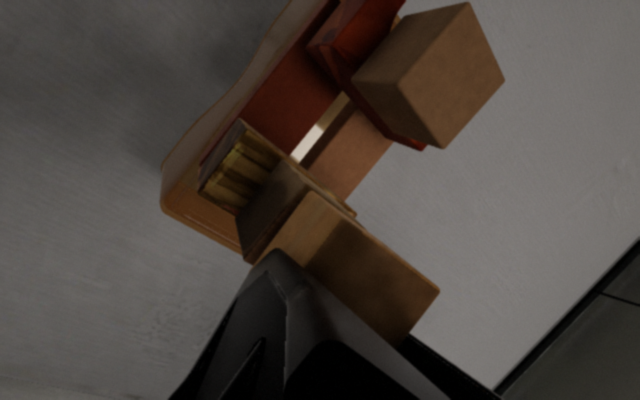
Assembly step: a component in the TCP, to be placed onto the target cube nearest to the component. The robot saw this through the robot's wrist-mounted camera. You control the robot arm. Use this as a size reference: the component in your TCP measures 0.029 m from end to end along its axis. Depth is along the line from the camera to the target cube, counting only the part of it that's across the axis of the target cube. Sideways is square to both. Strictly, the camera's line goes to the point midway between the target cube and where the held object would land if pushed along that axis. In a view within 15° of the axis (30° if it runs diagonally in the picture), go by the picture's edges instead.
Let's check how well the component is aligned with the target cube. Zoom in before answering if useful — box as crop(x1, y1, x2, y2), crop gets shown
crop(170, 130, 420, 380)
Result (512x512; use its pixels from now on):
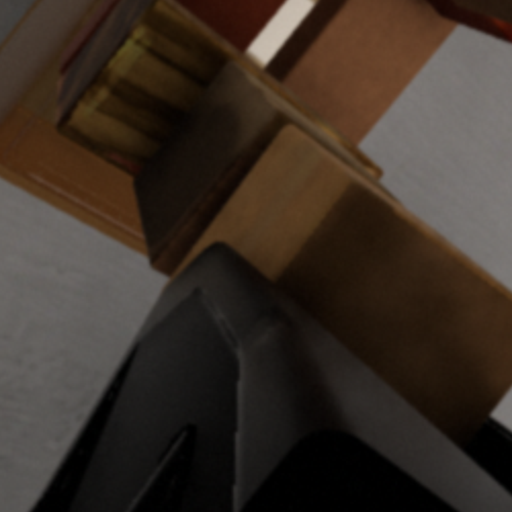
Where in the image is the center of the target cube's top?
(287, 238)
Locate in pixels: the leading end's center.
(304, 261)
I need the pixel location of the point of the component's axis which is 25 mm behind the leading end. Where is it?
(360, 356)
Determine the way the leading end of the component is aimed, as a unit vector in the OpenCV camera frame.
[-0.23, -0.21, 0.95]
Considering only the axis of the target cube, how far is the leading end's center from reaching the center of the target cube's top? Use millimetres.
6.3 mm
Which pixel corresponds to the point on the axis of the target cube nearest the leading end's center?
(301, 260)
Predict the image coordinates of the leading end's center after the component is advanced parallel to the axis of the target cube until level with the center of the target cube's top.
(290, 238)
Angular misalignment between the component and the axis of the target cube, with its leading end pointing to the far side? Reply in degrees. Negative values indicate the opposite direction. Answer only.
12
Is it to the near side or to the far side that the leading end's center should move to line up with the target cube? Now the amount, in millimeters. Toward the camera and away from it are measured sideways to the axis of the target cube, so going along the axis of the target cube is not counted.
Near side, 0.4 mm
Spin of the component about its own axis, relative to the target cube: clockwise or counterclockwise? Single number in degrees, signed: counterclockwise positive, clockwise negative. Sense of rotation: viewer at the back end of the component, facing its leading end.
1
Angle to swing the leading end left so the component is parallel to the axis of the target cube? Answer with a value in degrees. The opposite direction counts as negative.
1
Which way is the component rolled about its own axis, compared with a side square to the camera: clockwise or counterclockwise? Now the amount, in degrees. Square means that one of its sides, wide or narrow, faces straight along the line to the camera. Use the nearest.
Counterclockwise, 24 degrees
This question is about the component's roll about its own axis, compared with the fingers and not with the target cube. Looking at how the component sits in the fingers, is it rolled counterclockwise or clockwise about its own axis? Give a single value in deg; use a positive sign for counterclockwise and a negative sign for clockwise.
-1
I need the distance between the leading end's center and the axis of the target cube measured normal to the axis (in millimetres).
0.6 mm
